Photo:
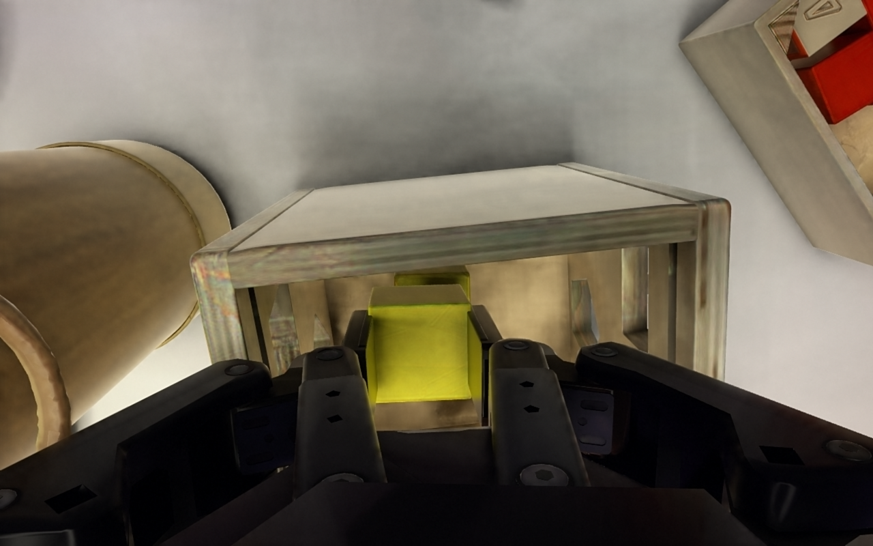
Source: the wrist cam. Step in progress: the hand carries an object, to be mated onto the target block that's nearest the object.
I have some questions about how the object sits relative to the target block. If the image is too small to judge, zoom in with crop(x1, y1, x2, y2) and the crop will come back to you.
crop(330, 210, 500, 380)
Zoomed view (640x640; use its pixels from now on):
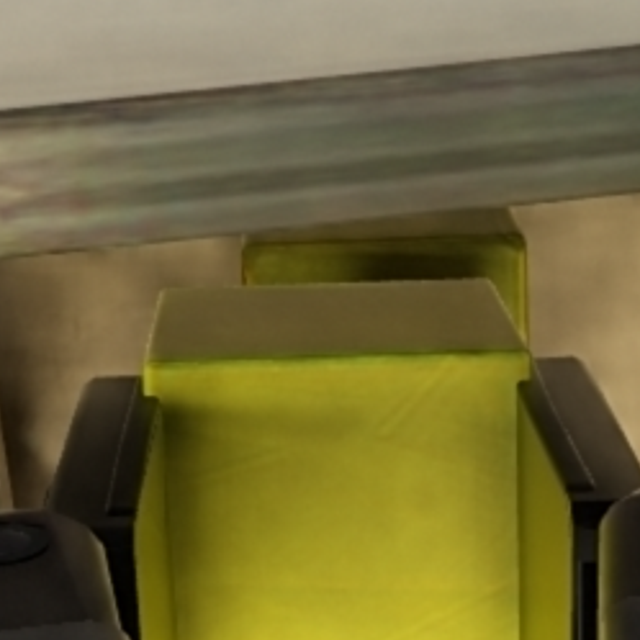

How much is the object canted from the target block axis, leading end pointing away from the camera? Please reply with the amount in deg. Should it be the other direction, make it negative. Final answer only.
4.5

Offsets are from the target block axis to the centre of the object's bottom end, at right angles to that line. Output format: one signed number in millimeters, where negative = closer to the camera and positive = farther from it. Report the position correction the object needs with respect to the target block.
4.2

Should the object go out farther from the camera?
Yes

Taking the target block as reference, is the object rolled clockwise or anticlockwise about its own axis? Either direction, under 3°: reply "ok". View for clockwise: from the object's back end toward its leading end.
ok

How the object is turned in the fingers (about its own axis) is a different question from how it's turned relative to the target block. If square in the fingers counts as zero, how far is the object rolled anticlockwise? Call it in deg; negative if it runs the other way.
-0.1

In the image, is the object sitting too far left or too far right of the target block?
Left

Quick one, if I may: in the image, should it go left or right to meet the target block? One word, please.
right
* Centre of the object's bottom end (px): (330, 440)
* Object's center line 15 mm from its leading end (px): (336, 490)
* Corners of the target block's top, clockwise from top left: (239, 247), (528, 234), (532, 502), (252, 515)
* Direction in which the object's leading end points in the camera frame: [-0.07, -0.18, 0.98]
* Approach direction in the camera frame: [-0.05, -0.26, 0.96]
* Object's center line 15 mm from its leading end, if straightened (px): (333, 504)
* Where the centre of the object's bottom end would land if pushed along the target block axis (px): (324, 344)
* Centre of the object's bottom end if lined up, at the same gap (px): (403, 477)
